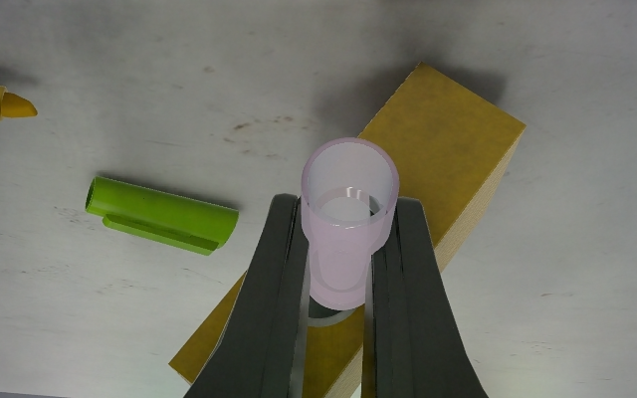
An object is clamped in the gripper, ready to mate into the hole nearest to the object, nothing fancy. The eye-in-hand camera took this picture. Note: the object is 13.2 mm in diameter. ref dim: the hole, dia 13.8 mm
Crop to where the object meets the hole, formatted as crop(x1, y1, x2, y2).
crop(170, 100, 450, 380)
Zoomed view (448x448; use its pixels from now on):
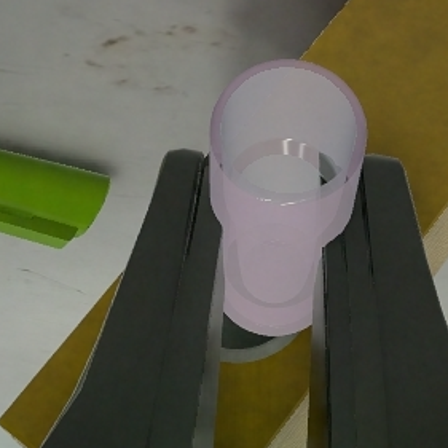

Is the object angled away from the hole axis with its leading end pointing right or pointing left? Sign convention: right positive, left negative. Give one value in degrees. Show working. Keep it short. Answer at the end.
Leading end at (273, 274)
30 mm back along its center line: (283, 175)
If it were straight, that would be at (276, 160)
The difference has a component of 6.9 px right
At about 12.31 px/mm, that's 6.9 / 12.31 = 0.6 mm
Its back end leans asin(0.6 / 30) = 1° that way, so its leading end points left
=> -1

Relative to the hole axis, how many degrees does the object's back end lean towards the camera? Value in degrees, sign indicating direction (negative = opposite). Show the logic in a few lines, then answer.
If it were straight, the object would be seen about 18° from end-on
It's seen about 16° from end-on
Its back end leans 18 - 16 = 2° towards the camera, so its leading end points away from the camera
=> +2
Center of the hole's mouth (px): (237, 287)
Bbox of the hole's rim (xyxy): [173, 227, 300, 349]
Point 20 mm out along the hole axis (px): (233, 222)
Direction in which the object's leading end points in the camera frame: [0.00, 0.36, 0.93]
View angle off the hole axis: 17°
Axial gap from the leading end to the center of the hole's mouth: 5.5 mm
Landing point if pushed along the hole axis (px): (273, 290)
